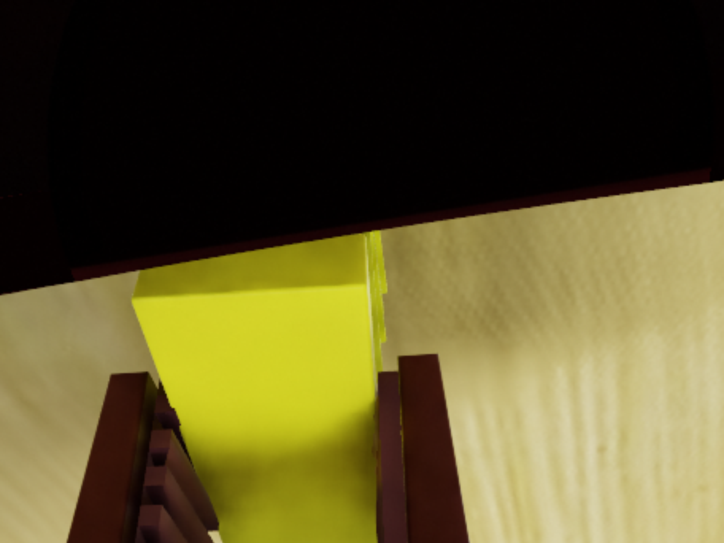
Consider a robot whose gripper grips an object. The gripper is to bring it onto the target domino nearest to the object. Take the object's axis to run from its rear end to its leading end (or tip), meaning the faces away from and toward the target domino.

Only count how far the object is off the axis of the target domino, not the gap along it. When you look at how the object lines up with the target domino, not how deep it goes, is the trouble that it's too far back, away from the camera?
No

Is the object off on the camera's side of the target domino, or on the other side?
the camera's side

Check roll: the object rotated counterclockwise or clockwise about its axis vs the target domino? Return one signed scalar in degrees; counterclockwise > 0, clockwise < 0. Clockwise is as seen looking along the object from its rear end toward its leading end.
-1

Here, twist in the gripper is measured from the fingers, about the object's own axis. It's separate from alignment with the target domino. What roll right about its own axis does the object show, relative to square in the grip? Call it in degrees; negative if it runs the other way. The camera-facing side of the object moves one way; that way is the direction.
1

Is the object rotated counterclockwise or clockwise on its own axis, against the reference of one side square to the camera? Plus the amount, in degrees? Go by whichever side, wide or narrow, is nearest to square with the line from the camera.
Counterclockwise, 11 degrees

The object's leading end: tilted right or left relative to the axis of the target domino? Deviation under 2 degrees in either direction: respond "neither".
Right

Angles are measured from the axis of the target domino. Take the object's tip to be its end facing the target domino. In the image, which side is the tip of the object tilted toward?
Right

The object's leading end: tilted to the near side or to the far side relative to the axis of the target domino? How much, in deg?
0 degrees

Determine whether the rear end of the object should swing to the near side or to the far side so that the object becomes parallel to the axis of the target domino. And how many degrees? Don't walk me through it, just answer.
0 degrees

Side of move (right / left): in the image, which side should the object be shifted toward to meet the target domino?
Right

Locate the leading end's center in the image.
[288, 407]

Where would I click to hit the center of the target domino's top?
[300, 279]

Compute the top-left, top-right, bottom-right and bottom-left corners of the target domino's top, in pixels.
[184, 136], [361, 112], [385, 384], [258, 397]

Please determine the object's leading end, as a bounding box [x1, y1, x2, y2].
[145, 231, 386, 522]

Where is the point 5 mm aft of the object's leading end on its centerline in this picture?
[285, 442]

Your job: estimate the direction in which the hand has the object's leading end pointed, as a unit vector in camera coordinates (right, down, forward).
[0.03, -0.75, 0.66]

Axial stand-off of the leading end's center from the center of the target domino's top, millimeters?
26.0 mm

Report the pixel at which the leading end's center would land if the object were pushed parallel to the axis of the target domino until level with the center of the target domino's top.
[288, 263]
